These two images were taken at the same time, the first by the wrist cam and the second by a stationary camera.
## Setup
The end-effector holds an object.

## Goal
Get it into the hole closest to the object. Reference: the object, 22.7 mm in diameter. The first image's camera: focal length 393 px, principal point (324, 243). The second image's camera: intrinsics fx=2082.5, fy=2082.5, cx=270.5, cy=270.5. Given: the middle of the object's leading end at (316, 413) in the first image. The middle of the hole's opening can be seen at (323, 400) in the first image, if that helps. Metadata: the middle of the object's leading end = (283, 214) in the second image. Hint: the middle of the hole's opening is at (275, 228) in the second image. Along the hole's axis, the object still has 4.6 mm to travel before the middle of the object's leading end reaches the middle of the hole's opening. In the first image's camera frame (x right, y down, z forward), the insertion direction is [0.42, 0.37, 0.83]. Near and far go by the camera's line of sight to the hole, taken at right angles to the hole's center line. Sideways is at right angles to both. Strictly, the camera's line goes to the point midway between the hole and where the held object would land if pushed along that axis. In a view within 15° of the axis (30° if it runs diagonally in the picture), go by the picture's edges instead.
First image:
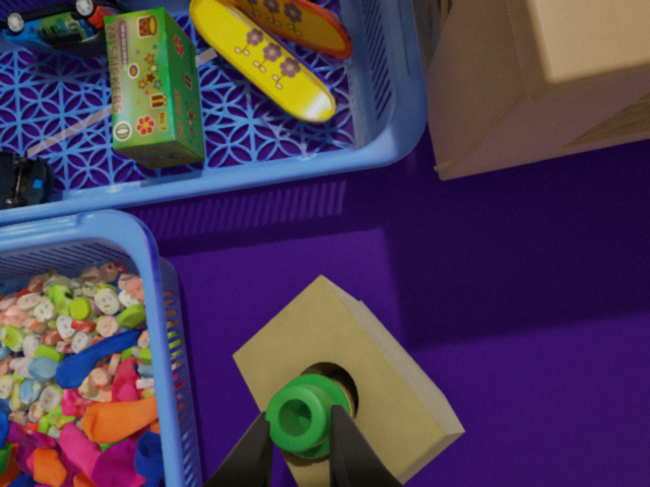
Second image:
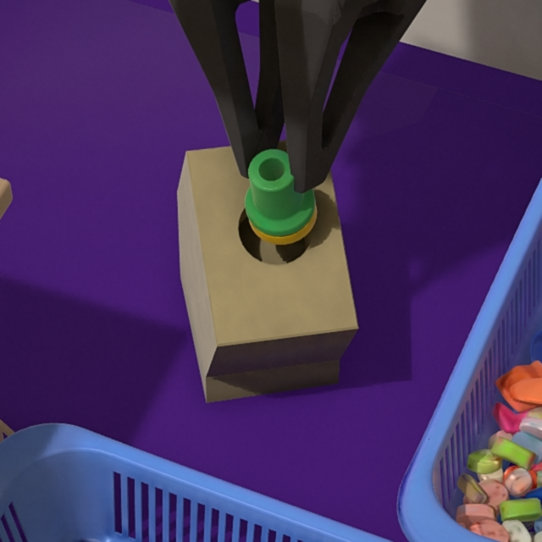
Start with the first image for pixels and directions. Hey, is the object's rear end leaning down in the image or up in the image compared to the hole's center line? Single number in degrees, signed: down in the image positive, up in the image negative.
2

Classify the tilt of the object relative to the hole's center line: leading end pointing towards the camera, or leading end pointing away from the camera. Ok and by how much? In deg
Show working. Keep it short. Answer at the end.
If it were straight, the object would be seen about 26° from end-on
It's seen about 10° from end-on
Its rear end leans 26 - 10 = 16° towards the camera, so its leading end points away from the camera
Final answer: Away, 16°

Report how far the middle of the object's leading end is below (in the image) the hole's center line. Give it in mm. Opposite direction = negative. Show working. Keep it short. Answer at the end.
Leading end at (316, 413), hole at (323, 400)
Gap along the axis ≈ 4.6 mm
Pushed straight in, it lands at (322, 413)
Its miss has a component of 13.3 px down in the image
Scale that way ≈ 3.3 px/mm
Offset = 13.3 / 3.3 = 4.0 mm
Final answer: 4.0

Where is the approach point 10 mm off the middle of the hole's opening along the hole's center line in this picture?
(309, 399)

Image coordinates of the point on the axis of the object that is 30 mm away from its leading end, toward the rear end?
(296, 417)

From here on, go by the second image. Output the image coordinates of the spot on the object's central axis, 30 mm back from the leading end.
(272, 171)

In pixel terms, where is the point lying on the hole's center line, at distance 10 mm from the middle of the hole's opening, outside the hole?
(279, 219)

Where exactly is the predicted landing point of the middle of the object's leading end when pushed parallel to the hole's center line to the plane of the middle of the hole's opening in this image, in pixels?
(281, 218)

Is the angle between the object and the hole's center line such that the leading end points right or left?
Right

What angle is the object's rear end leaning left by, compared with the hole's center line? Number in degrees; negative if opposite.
16
